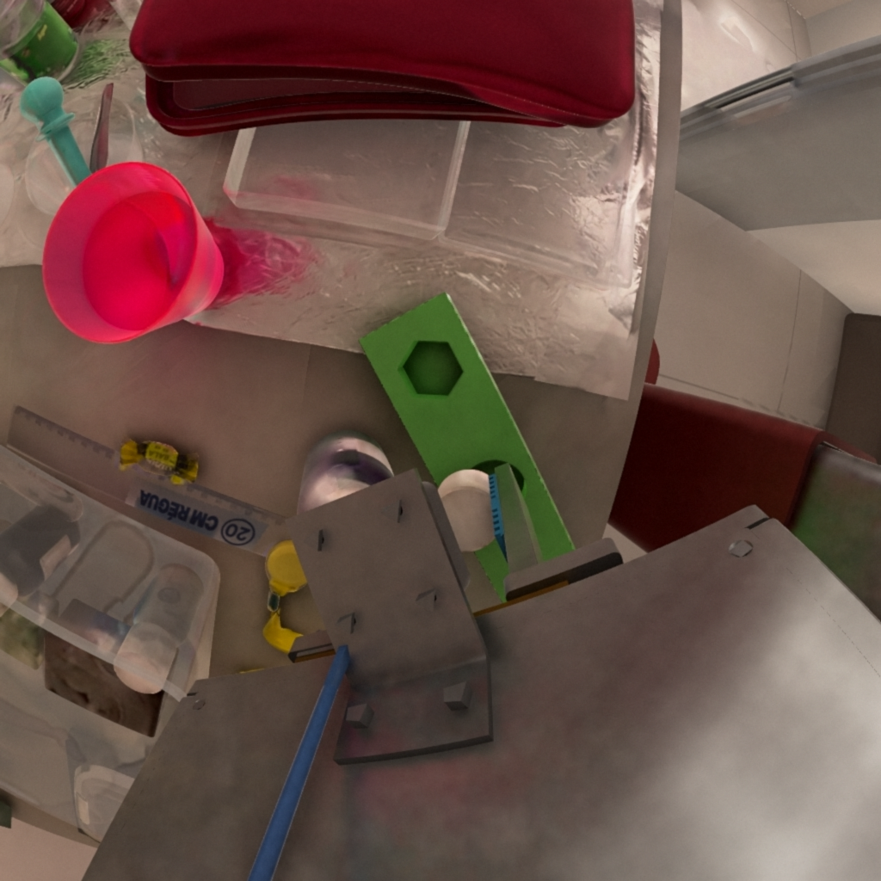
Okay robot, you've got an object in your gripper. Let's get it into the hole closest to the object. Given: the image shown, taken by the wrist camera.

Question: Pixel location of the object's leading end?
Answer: (468, 500)
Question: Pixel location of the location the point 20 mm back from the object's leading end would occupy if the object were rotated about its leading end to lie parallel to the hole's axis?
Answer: (466, 519)
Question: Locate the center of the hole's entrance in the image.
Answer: (493, 490)
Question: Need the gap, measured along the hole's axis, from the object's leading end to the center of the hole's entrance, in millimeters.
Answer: 23.2 mm
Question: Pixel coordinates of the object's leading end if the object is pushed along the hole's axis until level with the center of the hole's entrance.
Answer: (470, 482)
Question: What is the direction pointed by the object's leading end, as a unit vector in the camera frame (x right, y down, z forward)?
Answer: [0.12, -0.20, 0.97]
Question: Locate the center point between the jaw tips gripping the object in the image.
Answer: (467, 507)
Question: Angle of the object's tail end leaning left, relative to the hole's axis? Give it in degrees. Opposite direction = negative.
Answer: 1
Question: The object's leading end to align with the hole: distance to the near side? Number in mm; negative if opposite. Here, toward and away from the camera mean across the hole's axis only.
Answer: -3.6
